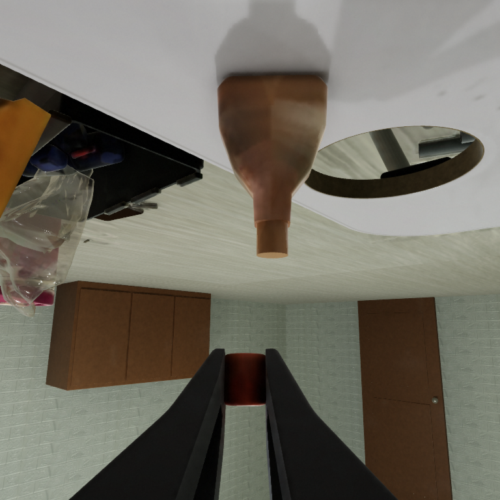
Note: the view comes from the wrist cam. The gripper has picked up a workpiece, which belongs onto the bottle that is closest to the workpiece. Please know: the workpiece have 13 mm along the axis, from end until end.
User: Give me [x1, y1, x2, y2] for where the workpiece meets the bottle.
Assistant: [130, 220, 380, 470]
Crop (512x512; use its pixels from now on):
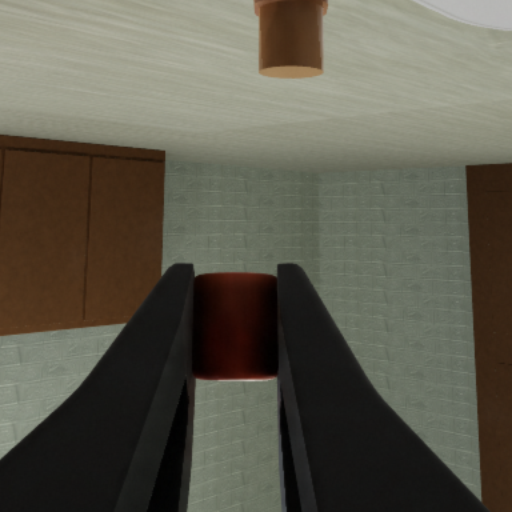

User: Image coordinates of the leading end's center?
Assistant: [235, 275]

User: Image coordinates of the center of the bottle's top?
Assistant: [291, 72]

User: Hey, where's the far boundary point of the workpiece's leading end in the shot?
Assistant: [237, 279]

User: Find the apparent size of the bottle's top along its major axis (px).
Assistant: 65 px

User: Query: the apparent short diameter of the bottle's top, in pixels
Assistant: 12 px

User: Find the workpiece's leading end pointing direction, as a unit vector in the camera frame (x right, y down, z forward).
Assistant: [0.00, -0.94, 0.35]

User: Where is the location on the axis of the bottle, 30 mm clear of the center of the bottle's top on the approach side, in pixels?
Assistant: [291, 290]

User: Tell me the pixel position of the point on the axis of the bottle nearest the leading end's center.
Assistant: [291, 277]

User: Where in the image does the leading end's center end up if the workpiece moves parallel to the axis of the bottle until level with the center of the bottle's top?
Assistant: [238, 75]

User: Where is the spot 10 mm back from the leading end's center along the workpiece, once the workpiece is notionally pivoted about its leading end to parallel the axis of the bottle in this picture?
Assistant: [235, 351]

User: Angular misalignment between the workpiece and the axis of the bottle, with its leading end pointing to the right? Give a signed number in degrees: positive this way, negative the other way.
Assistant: -1

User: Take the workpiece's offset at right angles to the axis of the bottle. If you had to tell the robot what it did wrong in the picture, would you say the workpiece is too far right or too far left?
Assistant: I'd say it's too far left.

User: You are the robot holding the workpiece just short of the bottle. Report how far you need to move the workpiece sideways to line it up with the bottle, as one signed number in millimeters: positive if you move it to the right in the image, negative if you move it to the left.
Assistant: +8 mm

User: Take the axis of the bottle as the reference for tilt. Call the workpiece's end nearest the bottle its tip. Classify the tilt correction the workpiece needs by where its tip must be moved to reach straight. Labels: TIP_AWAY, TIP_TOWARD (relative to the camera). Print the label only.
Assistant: TIP_TOWARD

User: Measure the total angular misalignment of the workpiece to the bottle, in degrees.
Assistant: 9 degrees
